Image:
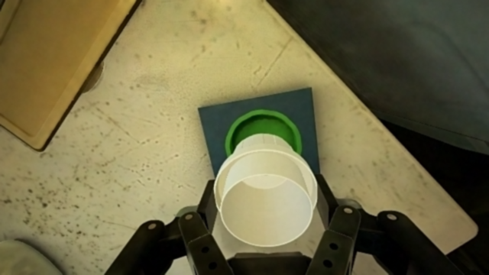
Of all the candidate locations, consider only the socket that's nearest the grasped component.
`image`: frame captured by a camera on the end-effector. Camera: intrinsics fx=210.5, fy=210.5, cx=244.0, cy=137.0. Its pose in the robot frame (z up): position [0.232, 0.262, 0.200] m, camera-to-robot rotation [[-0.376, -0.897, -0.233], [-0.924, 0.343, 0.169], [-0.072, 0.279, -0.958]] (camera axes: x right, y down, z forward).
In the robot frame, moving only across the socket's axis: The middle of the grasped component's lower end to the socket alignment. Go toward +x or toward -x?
+x

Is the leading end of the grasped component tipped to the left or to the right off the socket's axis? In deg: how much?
0°

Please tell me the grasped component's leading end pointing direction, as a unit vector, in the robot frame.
[0.11, -0.03, -0.99]

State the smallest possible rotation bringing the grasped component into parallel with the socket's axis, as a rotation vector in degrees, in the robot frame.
[2, 6, 0]

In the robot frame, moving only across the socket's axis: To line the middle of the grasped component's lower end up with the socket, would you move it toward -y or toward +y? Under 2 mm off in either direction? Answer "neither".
-y

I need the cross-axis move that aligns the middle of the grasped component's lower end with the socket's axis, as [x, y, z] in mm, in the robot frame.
[11.9, -4.4, 0.0]

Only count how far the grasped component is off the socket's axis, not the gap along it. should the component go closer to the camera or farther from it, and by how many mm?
closer to the camera, 12.7 mm

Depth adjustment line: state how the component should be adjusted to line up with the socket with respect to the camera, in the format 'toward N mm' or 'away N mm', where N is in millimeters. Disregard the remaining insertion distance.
toward 12.7 mm

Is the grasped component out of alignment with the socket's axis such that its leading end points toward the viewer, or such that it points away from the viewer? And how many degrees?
Toward, 6°

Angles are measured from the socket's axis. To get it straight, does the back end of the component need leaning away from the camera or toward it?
Toward the camera
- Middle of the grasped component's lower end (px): (263, 162)
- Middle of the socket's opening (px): (263, 147)
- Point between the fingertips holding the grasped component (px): (264, 181)
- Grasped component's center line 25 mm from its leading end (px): (264, 177)
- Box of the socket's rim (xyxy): [229, 114, 297, 177]
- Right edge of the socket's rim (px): (297, 146)
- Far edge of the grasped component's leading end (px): (264, 188)
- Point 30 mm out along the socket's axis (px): (263, 160)
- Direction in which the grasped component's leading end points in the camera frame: [0.06, -0.38, 0.92]

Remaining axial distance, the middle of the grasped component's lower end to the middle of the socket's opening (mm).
Hard to tell from this far: probably 0 to 20 mm. A closer look would help.
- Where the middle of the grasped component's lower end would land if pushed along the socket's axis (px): (263, 160)
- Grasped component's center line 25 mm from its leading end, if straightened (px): (263, 174)
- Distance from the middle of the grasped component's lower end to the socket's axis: 12.7 mm
